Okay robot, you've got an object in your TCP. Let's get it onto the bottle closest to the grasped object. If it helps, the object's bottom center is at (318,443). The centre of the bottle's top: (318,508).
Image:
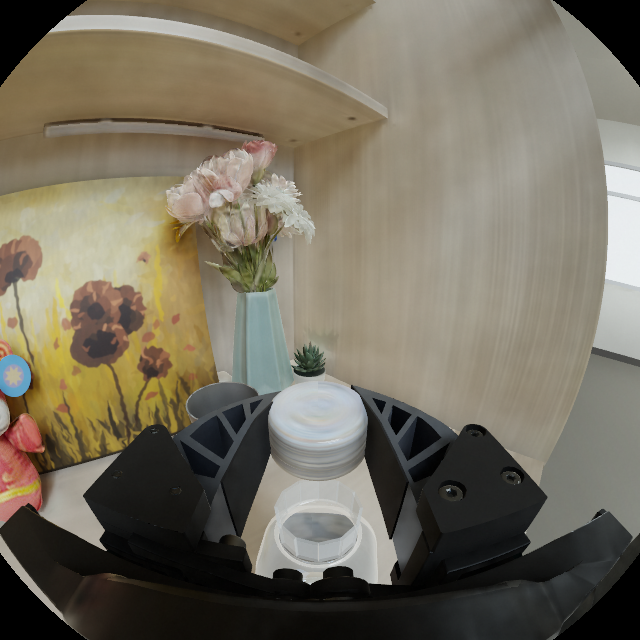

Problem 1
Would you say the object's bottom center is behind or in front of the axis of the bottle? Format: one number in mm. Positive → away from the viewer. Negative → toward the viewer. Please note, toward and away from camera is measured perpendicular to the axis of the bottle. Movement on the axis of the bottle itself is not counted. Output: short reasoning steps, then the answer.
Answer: Bottom at (318,443), bottle at (318,508)
Gap along the axis ≈ 17.1 mm
Pushed straight on, it lands at (318,470)
Its miss has a component of 38.6 px away from the viewer
Scale that way ≈ 1.72 px/mm
Offset = 38.6 / 1.72 = 22.4 mm
Final answer: 22.4

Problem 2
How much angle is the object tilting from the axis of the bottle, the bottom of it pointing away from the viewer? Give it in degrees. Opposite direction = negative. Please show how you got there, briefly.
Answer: If it were straight, the object would be seen about 48° from end-on
It's seen about 43° from end-on
Its back end leans 48 - 43 = 5° toward the viewer, so its bottom points away from the viewer
Final answer: 5

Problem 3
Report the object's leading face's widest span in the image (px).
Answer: 97 px

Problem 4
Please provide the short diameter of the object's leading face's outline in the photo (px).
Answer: 68 px

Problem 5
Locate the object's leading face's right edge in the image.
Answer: (366,442)

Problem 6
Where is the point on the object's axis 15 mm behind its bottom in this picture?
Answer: (318,417)

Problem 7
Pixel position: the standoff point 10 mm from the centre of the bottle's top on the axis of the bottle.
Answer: (318,494)

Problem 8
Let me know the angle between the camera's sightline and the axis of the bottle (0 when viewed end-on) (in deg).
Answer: 34 deg

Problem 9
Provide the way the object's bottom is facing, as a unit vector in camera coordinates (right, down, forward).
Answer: [0.00, 0.94, 0.35]

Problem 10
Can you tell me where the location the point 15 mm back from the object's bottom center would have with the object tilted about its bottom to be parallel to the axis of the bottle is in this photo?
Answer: (318,416)

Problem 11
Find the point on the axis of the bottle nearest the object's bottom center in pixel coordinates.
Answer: (318,483)
